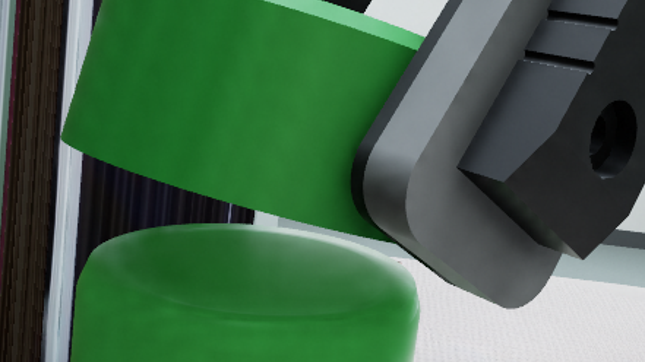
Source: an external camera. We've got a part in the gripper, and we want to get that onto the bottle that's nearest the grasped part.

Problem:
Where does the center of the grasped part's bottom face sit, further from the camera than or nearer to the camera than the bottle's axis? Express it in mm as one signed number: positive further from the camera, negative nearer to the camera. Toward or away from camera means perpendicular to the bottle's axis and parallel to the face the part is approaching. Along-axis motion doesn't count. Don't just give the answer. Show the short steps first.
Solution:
Bottom at x=269, y=191, bottle at x=258, y=266
Gap along the axis ≈ 8.0 mm
Pushed straight on, it lands at x=260, y=267
Its miss has a component of 0.8 px nearer to the camera
Scale that way ≈ 3.01 px/mm
Offset = 0.8 / 3.01 = 0.3 mm
So: -0.3
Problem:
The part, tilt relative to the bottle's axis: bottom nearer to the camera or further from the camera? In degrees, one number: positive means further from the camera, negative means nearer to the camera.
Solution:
-8
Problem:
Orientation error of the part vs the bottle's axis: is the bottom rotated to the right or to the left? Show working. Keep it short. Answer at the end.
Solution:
Bottom at x=269, y=191
10 mm back along its center line: x=298, y=96
If it were straight, that would be at x=280, y=93
The difference has a component of 17.7 px to the right
At about 10.2 px/mm, that's 17.7 / 10.2 = 1.7 mm
Its upper end leans asin(1.7 / 10) = 10° that way, so its bottom points to the left
So: left
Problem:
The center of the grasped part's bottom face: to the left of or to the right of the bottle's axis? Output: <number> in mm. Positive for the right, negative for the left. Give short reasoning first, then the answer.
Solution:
Bottom at x=269, y=191, bottle at x=258, y=266
Gap along the axis ≈ 8.0 mm
Pushed straight on, it lands at x=260, y=267
Its miss has a component of 2.4 px to the right
Scale that way ≈ 10.03 px/mm
Offset = 2.4 / 10.03 = 0.2 mm
So: 0.2
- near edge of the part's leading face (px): x=273, y=215
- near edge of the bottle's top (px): x=251, y=326
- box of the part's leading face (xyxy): [61, 135, 460, 250]
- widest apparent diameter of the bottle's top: 337 px
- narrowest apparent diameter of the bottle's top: 103 px
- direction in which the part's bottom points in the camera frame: [-0.28, 0.96, -0.03]
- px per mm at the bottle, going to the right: 10.0
